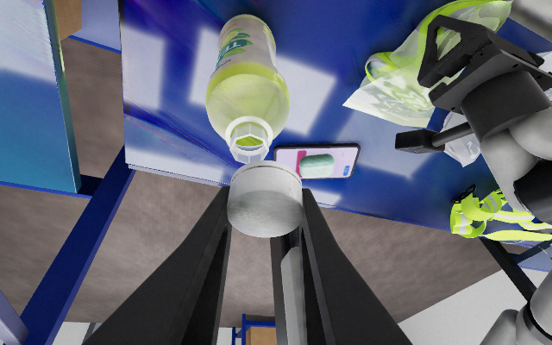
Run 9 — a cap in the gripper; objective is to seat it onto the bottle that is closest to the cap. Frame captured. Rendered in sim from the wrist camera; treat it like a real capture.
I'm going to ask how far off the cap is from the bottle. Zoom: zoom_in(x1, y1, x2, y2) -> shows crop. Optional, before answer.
zoom_in(160, 30, 370, 240)
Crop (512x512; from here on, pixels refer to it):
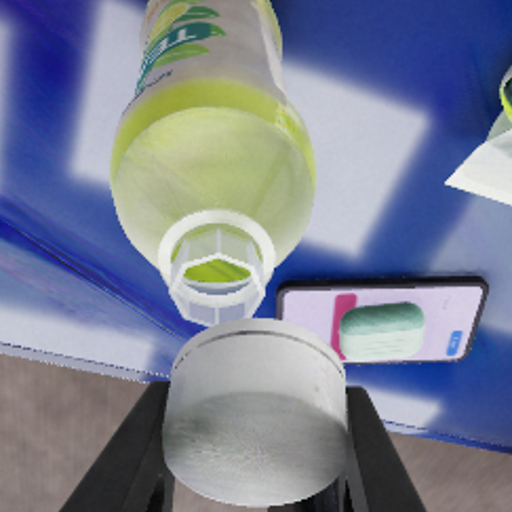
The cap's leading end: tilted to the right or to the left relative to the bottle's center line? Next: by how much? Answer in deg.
Right, 5°
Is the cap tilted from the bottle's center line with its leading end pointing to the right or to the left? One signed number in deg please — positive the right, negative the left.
5
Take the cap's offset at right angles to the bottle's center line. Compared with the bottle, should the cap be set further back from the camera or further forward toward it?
Further back
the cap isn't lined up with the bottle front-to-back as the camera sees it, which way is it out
forward, toward the camera
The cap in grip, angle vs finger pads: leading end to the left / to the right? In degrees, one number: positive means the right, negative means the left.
-1
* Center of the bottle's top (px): [217, 293]
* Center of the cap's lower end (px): [258, 384]
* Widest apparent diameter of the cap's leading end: 174 px
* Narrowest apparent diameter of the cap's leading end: 120 px
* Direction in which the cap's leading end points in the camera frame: [0.00, -0.68, 0.73]
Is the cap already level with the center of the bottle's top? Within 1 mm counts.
No
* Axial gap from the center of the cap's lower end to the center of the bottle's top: 51.0 mm
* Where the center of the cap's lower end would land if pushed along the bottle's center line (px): [248, 229]
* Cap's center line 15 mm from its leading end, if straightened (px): [263, 451]
